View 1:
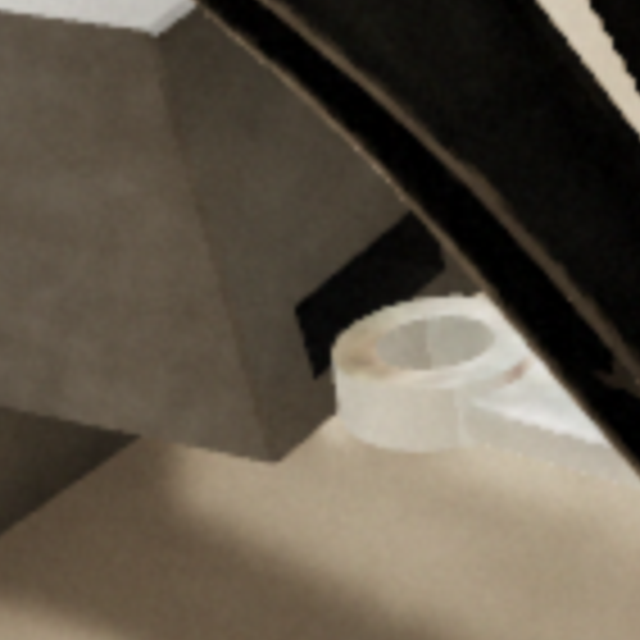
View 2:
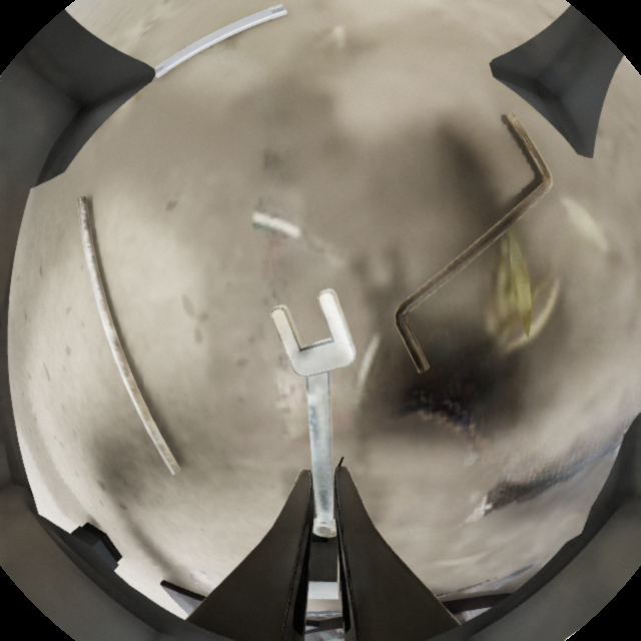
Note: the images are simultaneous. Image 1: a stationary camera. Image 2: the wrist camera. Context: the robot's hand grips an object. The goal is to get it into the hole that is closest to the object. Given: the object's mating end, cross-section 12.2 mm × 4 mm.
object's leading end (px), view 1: (360, 351)
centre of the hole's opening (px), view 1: (371, 287)
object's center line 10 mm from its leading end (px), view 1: (488, 386)
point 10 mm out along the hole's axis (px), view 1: (497, 310)
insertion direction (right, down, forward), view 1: [-0.71, -0.14, 0.69]
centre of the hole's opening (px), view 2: (313, 537)
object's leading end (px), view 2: (325, 533)
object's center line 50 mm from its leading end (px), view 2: (321, 462)
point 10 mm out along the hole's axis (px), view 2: (311, 528)
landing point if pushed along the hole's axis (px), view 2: (326, 537)
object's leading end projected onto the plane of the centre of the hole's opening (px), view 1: (314, 342)
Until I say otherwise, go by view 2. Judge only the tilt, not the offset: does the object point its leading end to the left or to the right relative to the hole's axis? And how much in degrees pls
left, 2 degrees
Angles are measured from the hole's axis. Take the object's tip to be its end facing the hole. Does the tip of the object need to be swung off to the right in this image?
Yes.
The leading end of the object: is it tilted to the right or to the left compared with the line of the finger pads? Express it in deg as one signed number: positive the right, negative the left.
1
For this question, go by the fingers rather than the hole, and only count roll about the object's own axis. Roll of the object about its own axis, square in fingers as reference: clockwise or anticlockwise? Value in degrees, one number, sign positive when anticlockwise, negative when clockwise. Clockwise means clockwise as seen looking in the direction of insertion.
-9
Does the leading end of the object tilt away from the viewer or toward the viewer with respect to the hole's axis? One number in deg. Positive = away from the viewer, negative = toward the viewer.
-3
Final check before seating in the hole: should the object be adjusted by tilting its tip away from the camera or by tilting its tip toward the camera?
It should be adjusted by tilting its tip 3° away from the camera.
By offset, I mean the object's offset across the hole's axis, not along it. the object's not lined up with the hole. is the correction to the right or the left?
to the left
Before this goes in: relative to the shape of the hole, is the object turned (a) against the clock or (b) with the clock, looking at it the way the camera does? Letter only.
b
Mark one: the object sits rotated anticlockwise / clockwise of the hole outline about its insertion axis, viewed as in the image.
clockwise
